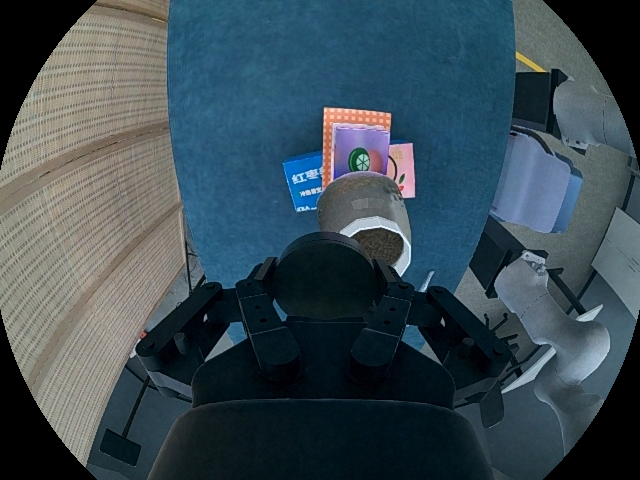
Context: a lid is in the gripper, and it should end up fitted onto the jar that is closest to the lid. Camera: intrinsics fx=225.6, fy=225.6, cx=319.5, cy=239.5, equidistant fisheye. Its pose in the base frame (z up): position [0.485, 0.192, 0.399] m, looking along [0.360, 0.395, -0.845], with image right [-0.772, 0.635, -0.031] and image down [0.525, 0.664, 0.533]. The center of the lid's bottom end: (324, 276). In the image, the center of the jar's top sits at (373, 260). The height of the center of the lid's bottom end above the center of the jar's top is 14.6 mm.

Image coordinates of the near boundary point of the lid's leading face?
(316, 231)

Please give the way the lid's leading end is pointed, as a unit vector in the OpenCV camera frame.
[0.03, -0.40, 0.92]

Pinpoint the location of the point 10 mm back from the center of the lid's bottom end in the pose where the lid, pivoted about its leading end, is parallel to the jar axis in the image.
(324, 286)

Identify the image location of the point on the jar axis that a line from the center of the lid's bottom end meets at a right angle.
(376, 274)

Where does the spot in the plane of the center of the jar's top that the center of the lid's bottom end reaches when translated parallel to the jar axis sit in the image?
(325, 262)

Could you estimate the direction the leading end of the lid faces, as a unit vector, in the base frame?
[0.10, 0.11, -0.99]

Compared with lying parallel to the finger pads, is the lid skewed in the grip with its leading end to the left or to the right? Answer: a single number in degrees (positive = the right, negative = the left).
0

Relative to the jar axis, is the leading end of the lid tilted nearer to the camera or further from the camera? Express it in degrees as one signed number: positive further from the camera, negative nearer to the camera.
8

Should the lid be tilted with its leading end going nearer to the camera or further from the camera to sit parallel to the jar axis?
nearer

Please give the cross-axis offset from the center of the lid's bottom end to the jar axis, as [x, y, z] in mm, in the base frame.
[-28.5, 20.4, 0.0]

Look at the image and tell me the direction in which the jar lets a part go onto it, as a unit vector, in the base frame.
[0.00, 0.00, -1.00]

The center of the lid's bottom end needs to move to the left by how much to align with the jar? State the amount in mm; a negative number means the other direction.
-35

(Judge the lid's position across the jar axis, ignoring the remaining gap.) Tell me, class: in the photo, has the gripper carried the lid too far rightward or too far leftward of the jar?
It has carried it too far leftward.

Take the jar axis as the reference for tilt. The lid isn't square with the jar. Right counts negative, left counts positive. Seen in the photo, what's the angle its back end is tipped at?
-2°

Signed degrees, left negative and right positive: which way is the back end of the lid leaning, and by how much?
+2°

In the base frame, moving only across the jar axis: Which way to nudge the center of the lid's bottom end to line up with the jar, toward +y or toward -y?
+y

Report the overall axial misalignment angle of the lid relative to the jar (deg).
9
